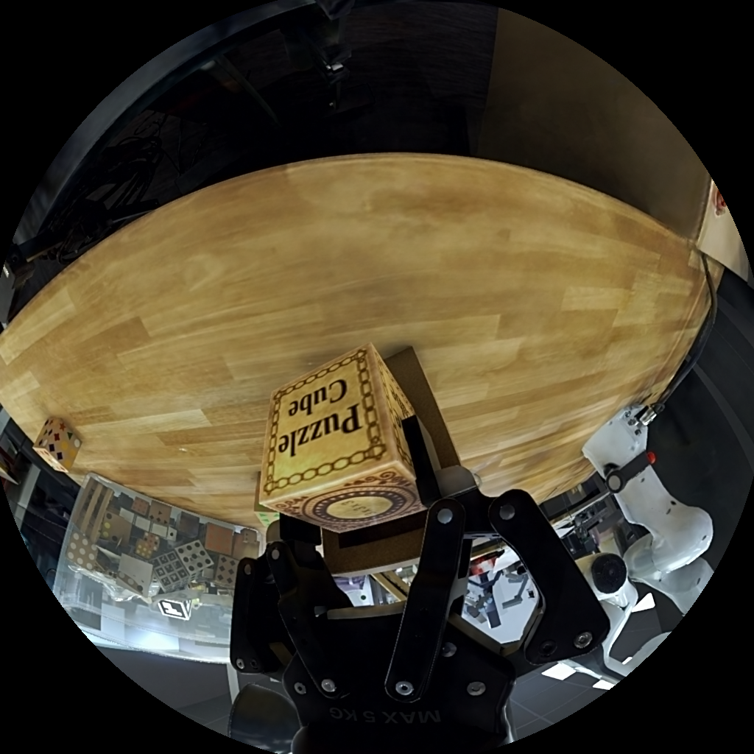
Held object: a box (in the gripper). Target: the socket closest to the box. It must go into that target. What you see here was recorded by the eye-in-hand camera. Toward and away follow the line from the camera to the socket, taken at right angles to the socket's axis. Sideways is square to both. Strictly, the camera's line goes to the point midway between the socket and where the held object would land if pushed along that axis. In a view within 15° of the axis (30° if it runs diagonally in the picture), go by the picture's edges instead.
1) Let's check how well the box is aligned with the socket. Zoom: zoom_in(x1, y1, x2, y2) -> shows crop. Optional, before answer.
zoom_in(260, 300, 550, 590)
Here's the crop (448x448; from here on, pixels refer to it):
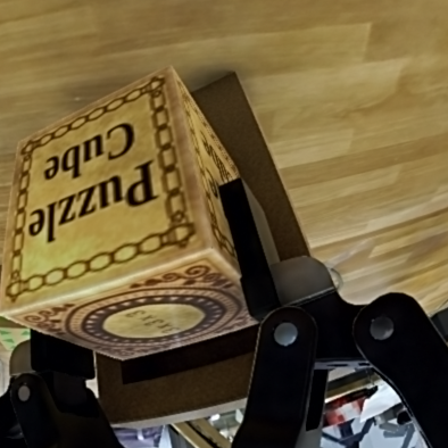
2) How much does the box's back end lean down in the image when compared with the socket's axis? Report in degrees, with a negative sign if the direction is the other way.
0
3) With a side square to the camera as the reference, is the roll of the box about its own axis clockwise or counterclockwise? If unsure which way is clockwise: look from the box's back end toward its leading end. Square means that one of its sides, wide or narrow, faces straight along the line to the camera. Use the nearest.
clockwise
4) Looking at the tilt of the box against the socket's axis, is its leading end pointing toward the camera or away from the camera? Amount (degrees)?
away, 1°
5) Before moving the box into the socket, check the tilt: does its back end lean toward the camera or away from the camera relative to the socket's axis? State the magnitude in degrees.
toward, 1°
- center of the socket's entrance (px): (182, 289)
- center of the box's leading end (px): (183, 263)
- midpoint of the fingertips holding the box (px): (140, 225)
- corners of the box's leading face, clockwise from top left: (110, 220), (237, 169), (282, 315), (122, 360)
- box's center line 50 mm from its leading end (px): (103, 196)
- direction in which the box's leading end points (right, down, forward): [0.43, 0.61, 0.67]
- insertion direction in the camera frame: [0.44, 0.62, 0.65]
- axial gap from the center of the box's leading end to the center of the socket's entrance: 11 mm
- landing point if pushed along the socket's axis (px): (195, 273)
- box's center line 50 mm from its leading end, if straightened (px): (102, 195)
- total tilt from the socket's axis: 1°
